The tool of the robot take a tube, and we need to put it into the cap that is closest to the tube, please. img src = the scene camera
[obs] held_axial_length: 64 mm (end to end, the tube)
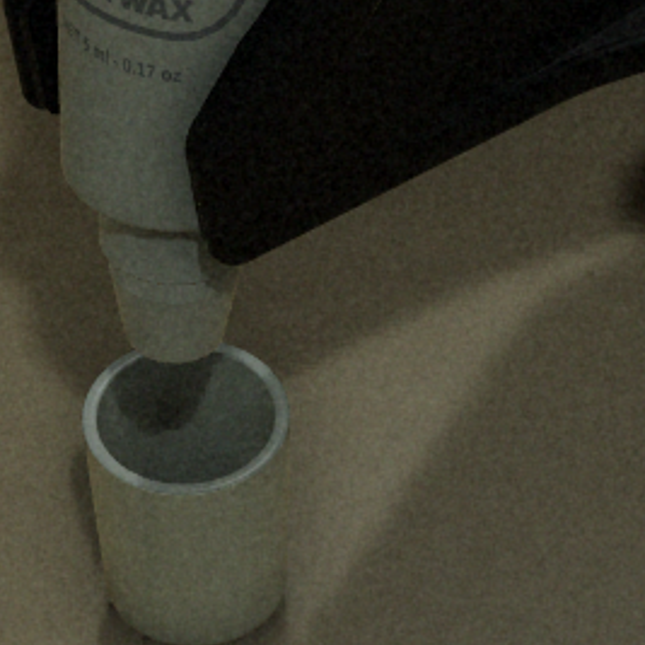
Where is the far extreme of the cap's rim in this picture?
(180, 349)

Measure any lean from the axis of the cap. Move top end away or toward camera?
toward

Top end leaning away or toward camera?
away

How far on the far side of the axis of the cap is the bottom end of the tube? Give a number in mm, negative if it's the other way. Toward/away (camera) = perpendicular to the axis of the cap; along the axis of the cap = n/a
-5

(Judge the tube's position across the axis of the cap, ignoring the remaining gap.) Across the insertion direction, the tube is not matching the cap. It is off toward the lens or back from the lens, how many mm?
Toward the lens, 5 mm.

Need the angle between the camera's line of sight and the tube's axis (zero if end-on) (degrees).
50°

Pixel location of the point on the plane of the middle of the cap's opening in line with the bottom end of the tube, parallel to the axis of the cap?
(184, 473)

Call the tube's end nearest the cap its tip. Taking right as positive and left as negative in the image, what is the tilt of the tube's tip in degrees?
-4°

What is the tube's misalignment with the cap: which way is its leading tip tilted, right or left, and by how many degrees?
Left, 4 degrees

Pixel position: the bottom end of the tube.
(174, 337)

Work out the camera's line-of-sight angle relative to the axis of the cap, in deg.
41°

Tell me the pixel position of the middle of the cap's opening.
(185, 415)

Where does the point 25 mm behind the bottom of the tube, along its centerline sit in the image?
(175, 51)

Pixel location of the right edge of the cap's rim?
(274, 409)

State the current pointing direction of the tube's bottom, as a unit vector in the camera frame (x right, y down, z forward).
[0.08, 0.78, 0.62]

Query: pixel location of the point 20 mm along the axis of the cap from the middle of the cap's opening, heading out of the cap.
(171, 228)
